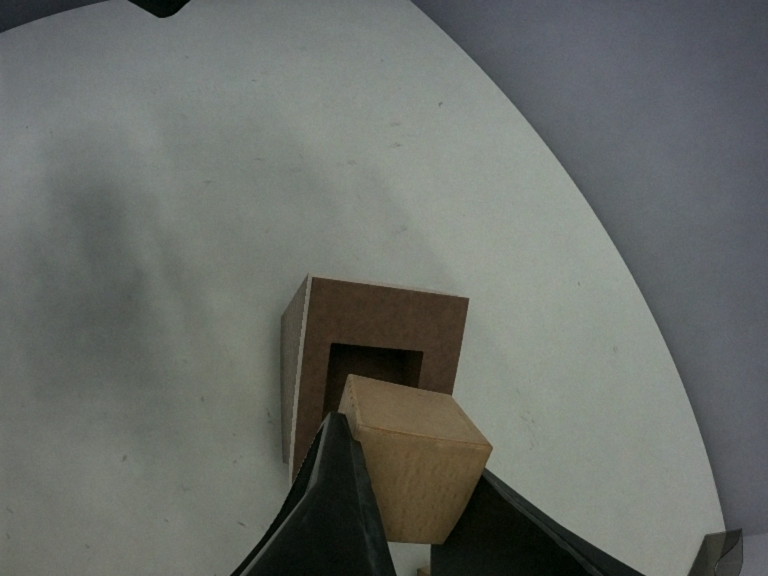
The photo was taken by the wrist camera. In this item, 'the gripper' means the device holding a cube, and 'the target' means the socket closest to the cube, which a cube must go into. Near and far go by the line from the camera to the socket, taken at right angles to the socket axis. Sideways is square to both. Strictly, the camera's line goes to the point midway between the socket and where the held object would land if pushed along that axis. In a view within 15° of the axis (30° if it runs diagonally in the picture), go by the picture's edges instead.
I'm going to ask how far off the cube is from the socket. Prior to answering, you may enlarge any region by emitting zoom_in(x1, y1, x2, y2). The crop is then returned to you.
zoom_in(270, 280, 510, 520)
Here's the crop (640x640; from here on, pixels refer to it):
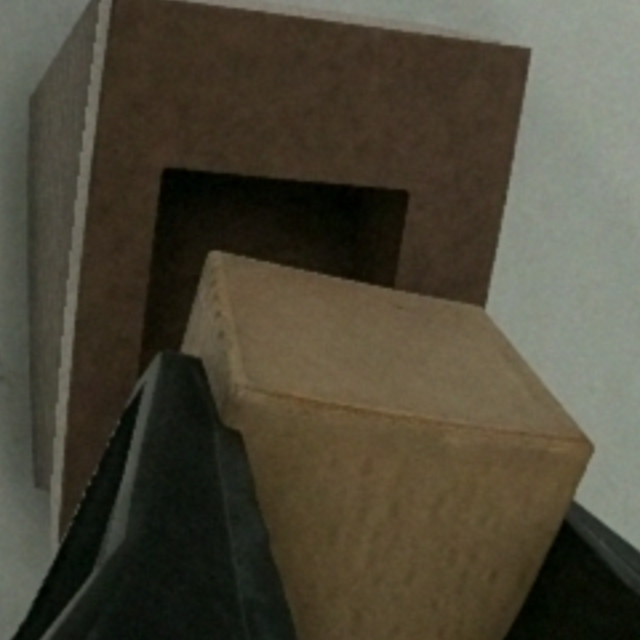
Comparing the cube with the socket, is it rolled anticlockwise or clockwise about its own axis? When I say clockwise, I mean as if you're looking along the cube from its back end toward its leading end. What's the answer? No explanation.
clockwise
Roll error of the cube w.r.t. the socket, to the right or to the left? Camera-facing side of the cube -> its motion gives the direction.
right
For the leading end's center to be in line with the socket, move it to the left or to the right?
right
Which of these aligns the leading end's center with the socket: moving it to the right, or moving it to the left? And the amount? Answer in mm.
right, 2.2 mm
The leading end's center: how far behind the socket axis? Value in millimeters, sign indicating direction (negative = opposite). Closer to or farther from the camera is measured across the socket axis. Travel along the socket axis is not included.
2.9
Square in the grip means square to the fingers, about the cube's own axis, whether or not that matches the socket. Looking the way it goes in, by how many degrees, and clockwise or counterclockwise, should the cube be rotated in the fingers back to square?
It should be rotated 8° clockwise back to square.
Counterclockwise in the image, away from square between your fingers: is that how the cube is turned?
Yes
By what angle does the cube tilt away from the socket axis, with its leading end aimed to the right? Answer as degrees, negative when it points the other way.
6
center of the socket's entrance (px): (272, 298)
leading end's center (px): (310, 403)
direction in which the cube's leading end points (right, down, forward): [-0.15, -0.12, 0.98]
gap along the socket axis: 22.9 mm
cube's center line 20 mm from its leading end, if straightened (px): (364, 498)
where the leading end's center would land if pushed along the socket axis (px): (267, 325)
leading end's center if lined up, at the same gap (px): (316, 373)
